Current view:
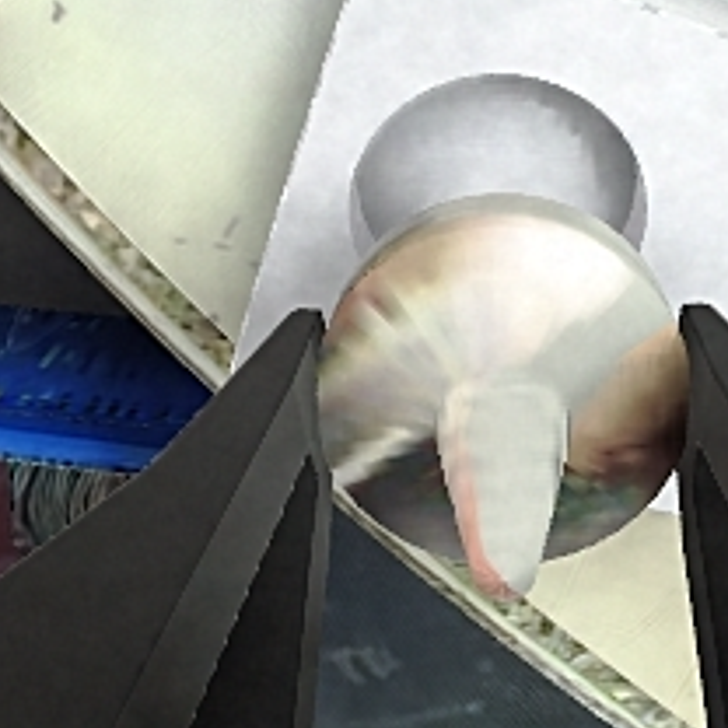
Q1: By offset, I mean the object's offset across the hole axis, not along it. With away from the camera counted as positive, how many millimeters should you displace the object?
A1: -3.9 mm
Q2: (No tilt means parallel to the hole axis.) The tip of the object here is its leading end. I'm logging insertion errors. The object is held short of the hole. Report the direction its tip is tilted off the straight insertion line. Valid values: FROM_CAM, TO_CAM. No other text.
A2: FROM_CAM
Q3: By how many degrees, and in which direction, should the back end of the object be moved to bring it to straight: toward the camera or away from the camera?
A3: 8°, away from the camera
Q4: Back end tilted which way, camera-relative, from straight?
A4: Toward the camera.
